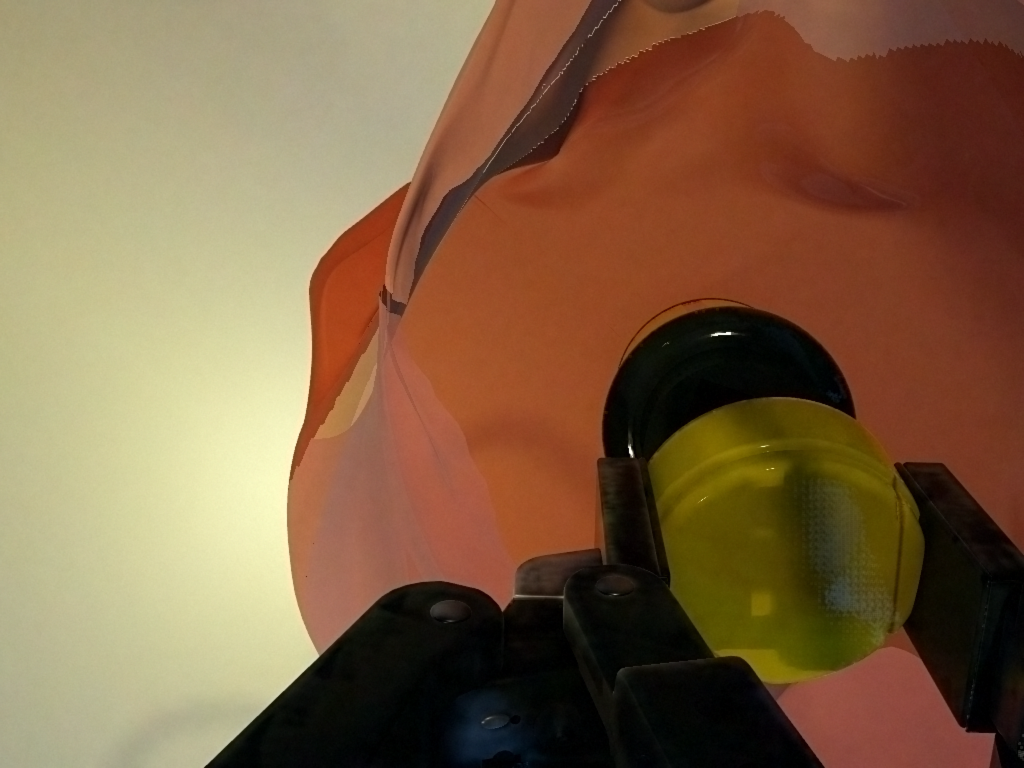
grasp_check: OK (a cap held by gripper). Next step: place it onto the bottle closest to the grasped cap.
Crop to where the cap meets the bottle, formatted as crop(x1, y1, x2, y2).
crop(500, 200, 1020, 720)
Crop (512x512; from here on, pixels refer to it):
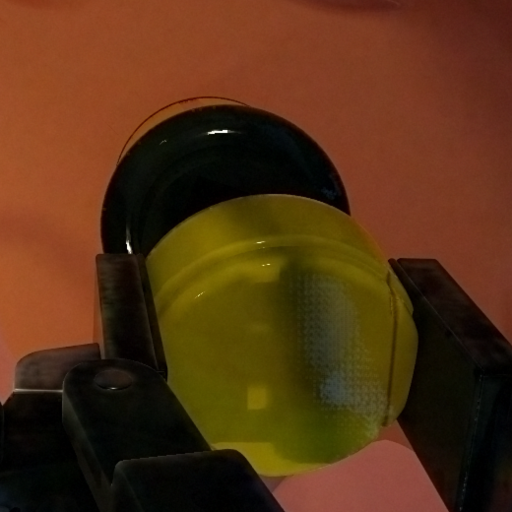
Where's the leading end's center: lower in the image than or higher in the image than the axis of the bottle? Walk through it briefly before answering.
Leading end at (259, 306), bottle at (234, 250)
Gap along the axis ≈ 25.3 mm
Pushed straight on, it lands at (245, 275)
Its miss has a component of 24.8 px down in the image
Scale that way ≈ 5.6 px/mm
Offset = 24.8 / 5.6 = 4.4 mm
Answer: Lower
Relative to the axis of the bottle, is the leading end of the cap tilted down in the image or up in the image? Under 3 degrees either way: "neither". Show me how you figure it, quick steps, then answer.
Leading end at (259, 306)
10 mm back along its center line: (271, 346)
If it were straight, that would be at (265, 320)
The difference has a component of 26.7 px down in the image
At about 6.77 px/mm, that's 26.7 / 6.77 = 3.9 mm
Its rear end leans asin(3.9 / 10) = 23° that way, so its leading end points up in the image
Answer: Up
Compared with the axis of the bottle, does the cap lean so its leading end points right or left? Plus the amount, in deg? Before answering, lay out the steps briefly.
Leading end at (259, 306)
10 mm back along its center line: (271, 346)
If it were straight, that would be at (265, 320)
The difference has a component of 7.0 px right
At about 7.05 px/mm, that's 7.0 / 7.05 = 1.0 mm
Its rear end leans asin(1.0 / 10) = 6° that way, so its leading end points left
Answer: Left, 6 degrees
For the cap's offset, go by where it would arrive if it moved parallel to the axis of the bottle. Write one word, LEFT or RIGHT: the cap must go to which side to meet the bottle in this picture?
LEFT
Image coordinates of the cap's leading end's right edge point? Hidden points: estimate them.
(390, 302)
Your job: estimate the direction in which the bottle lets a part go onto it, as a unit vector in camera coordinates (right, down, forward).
[0.13, -0.10, 0.99]
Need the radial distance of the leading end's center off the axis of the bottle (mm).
4.9 mm
